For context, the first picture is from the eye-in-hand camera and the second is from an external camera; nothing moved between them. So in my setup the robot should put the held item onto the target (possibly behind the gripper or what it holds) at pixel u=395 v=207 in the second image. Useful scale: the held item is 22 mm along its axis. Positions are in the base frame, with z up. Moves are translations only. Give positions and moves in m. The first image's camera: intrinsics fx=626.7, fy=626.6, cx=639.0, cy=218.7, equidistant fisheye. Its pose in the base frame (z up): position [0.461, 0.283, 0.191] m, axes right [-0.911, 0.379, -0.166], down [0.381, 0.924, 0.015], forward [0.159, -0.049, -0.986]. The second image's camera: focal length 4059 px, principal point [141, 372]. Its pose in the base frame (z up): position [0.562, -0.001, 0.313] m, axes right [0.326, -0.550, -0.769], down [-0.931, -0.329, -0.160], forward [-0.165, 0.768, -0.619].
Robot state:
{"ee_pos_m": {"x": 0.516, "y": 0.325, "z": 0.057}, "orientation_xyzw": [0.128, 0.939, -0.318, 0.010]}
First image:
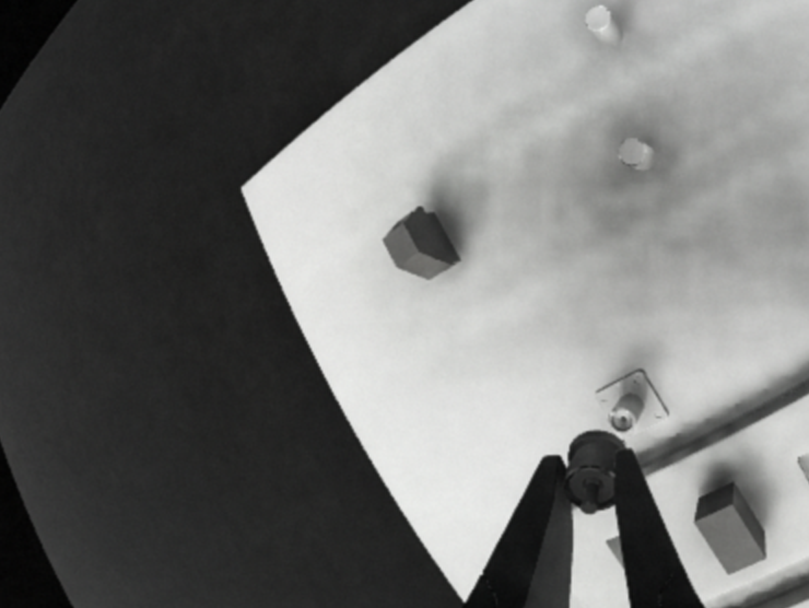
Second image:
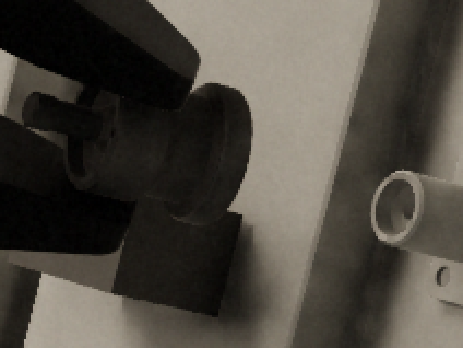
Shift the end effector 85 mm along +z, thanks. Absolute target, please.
{"x": 0.516, "y": 0.325, "z": 0.142}
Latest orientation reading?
[0.128, 0.939, -0.318, 0.010]
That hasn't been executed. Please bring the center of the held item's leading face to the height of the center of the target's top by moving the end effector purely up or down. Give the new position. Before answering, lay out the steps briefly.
Now at {"x": 0.516, "y": 0.325, "z": 0.057}
Move by {"x": 0.000, "y": 0.000, "z": -0.026}
x: 0.516 + 0.000 = 0.516
y: 0.325 + 0.000 = 0.325
z: 0.057 - 0.026 = 0.031
=> {"x": 0.516, "y": 0.325, "z": 0.031}
